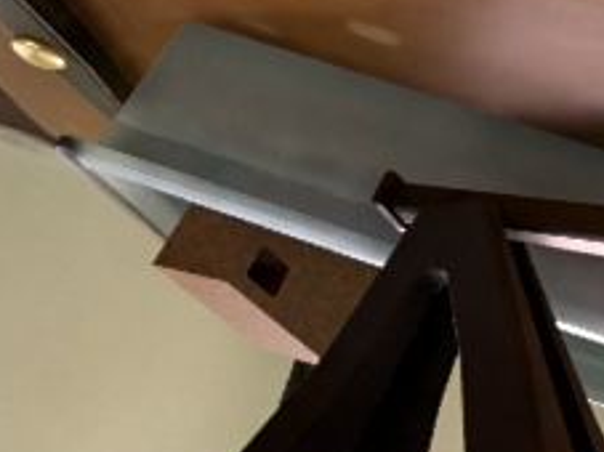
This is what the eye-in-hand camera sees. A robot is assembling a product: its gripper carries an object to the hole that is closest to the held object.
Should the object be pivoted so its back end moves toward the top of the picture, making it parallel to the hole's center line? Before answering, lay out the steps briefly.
Leading end at (390, 200)
30 mm back along its center line: (519, 218)
If it were straight, that would be at (523, 212)
The difference has a component of 6.4 px toward the bottom of the picture
At about 5.82 px/mm, that's 6.4 / 5.82 = 1.1 mm
Its back end leans asin(1.1 / 30) = 2° that way, so its leading end points toward the top of the picture
So: Yes
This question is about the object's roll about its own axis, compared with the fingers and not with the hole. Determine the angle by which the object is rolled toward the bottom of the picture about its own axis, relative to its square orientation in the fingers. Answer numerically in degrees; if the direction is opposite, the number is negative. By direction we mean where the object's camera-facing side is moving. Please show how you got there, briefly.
Across its leading end, its midline runs from (381, 216) to (399, 184)
Square in the fingers, that would run from (382, 217) to (398, 182)
So it's rolled about 6° toward the top of the picture
So: -6
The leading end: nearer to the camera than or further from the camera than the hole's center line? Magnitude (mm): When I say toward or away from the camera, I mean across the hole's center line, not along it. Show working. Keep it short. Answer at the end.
Leading end at (390, 200), hole at (268, 271)
Gap along the axis ≈ 55.5 mm
Pushed straight in, it lands at (221, 184)
Its miss has a component of 61.4 px nearer to the camera
Scale that way ≈ 3.03 px/mm
Offset = 61.4 / 3.03 = 20.3 mm
So: 20.3 mm nearer
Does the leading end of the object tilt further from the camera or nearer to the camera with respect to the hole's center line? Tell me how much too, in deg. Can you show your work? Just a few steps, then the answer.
If it were straight, the object would be seen about 50° from end-on
It's seen about 48° from end-on
Its back end leans 50 - 48 = 2° nearer to the camera, so its leading end points further from the camera
So: 2° further
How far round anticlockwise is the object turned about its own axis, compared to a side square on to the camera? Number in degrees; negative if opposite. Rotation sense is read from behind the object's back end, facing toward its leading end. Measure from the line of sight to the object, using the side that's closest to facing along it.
-29
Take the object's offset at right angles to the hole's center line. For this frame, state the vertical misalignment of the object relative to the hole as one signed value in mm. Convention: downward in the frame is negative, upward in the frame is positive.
+20.2 mm
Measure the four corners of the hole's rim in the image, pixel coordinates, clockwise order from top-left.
(263, 244), (290, 269), (273, 299), (245, 274)
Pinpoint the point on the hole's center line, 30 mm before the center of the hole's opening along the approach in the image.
(350, 288)
